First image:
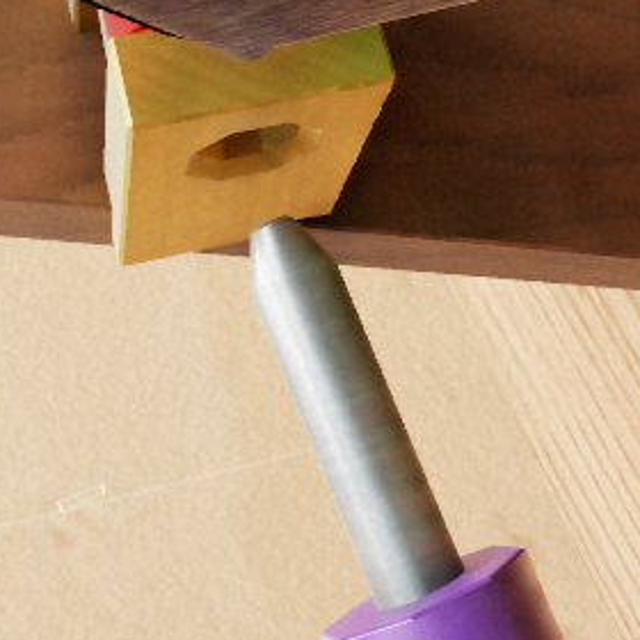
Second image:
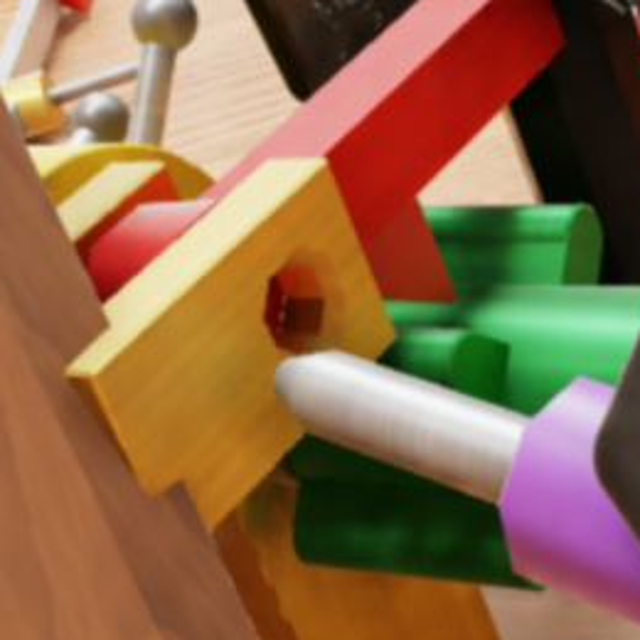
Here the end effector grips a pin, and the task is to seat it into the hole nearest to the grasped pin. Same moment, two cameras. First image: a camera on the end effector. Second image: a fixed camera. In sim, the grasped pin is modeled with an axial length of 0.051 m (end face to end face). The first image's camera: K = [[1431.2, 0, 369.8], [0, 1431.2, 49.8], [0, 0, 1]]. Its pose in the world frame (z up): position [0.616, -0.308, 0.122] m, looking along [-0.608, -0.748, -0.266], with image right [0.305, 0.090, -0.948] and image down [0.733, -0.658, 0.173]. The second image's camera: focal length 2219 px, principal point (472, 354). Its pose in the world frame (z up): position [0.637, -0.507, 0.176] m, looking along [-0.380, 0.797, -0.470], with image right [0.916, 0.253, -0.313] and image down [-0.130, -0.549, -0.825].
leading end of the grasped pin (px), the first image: (270, 221)
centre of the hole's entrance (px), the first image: (253, 151)
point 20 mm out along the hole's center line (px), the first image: (335, 473)
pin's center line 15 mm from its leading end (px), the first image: (359, 437)
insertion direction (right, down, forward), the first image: [-0.27, -0.89, 0.37]
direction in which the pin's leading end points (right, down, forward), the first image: [-0.39, -0.90, 0.18]
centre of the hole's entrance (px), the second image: (304, 307)
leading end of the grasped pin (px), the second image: (284, 377)
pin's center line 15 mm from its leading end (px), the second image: (446, 436)
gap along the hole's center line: 2.6 mm
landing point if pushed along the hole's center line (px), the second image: (256, 376)
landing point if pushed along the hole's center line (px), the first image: (261, 185)
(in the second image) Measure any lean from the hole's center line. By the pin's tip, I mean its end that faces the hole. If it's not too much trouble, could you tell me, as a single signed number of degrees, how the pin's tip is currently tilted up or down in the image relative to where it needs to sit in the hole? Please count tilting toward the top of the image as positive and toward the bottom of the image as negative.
+13°
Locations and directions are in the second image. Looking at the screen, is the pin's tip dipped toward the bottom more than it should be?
No
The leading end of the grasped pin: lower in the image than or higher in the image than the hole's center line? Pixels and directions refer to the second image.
lower
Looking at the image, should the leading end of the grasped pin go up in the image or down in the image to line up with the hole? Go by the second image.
up
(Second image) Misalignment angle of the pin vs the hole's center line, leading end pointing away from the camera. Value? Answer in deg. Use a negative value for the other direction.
1
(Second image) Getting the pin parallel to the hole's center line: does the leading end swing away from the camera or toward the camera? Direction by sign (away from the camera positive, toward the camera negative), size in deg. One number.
-1
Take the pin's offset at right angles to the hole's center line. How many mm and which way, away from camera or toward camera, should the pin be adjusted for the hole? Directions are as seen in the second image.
4.9 mm away from the camera.
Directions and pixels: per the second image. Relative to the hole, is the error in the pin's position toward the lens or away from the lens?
Toward the lens
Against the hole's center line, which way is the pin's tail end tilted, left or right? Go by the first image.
right
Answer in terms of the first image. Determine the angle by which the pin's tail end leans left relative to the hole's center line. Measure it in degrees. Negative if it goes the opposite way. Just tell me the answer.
-8
